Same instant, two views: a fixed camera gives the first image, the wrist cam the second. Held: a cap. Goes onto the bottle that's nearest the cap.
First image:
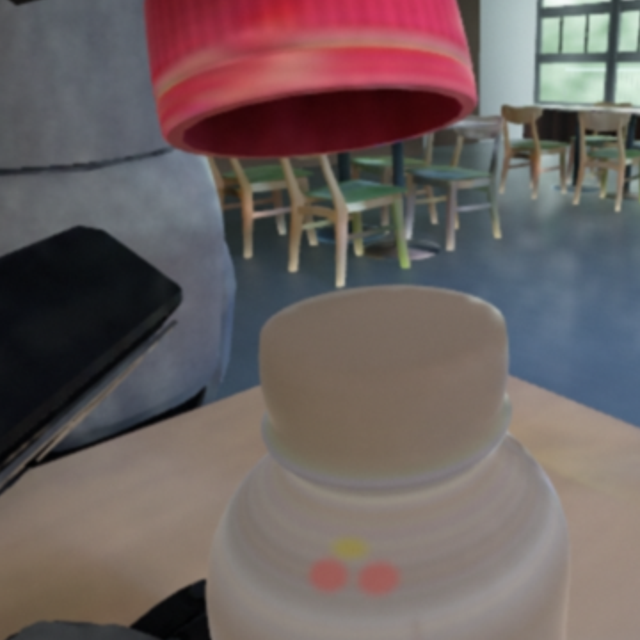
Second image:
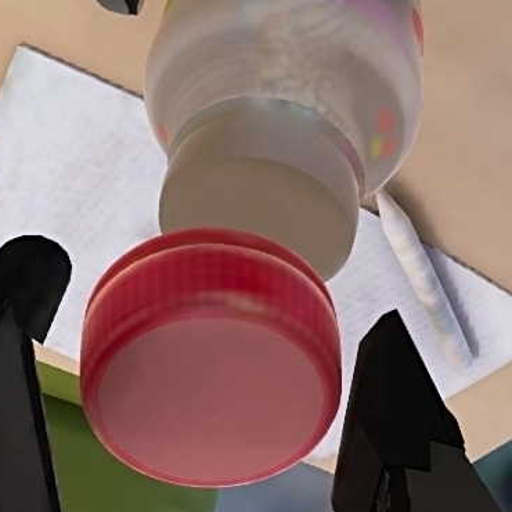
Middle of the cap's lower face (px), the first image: [330, 128]
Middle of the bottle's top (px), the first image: [386, 322]
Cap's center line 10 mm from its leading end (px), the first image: [316, 54]
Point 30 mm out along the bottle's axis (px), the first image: [377, 122]
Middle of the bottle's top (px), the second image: [254, 232]
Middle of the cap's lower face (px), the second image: [210, 332]
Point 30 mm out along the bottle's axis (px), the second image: [228, 358]
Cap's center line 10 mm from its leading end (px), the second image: [210, 373]
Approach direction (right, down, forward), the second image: [0.20, -0.85, 0.49]
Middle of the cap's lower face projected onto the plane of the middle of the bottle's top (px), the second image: [238, 208]
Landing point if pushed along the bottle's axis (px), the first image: [344, 324]

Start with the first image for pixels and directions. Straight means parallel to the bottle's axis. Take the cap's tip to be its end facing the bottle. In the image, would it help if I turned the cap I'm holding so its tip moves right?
No

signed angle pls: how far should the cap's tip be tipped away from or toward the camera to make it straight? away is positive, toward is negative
+16°

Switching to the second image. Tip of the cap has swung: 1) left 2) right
1

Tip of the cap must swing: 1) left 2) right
2
